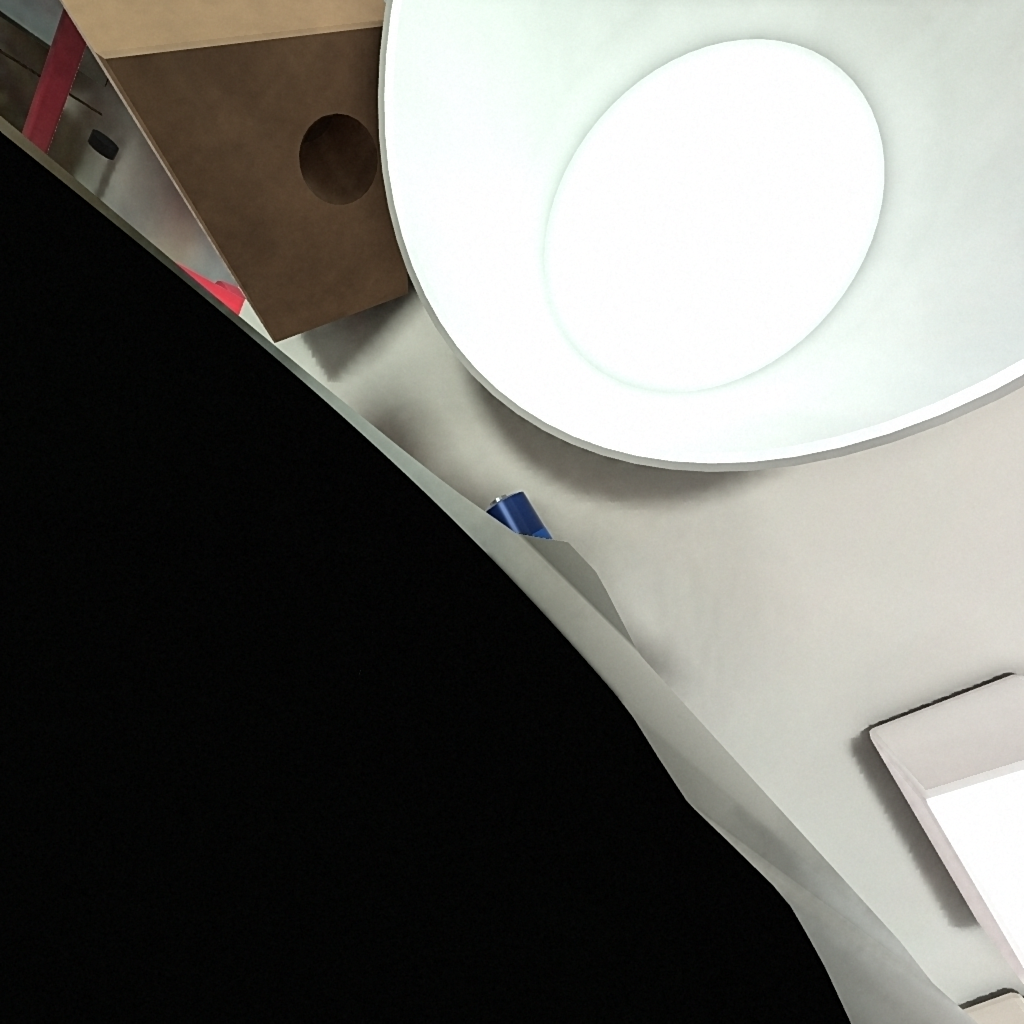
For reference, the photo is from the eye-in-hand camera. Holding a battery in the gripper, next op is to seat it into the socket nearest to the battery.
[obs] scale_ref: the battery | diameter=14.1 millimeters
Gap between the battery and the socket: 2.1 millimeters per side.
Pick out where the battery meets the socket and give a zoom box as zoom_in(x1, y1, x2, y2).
zoom_in(90, 60, 680, 650)
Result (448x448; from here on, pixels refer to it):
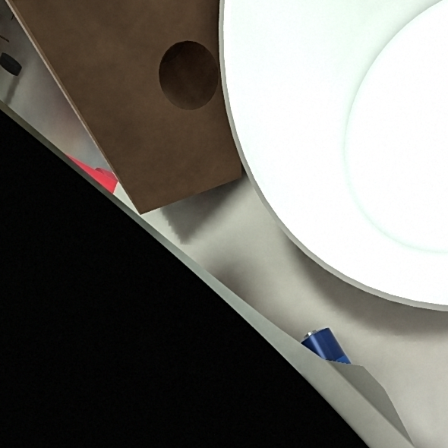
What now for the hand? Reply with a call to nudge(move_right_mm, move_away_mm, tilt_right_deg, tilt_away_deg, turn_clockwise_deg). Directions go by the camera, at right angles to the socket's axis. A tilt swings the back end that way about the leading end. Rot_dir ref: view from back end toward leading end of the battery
nudge(12.9, -18.2, 1, 5, 0)
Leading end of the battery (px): (309, 333)
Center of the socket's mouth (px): (190, 78)
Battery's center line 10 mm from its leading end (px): (324, 357)
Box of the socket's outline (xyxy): [158, 40, 218, 109]
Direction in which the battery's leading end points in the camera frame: [-0.52, -0.84, 0.12]
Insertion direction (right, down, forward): [-0.55, -0.84, 0.02]
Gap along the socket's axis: 82.3 mm
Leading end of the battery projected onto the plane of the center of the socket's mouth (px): (188, 146)
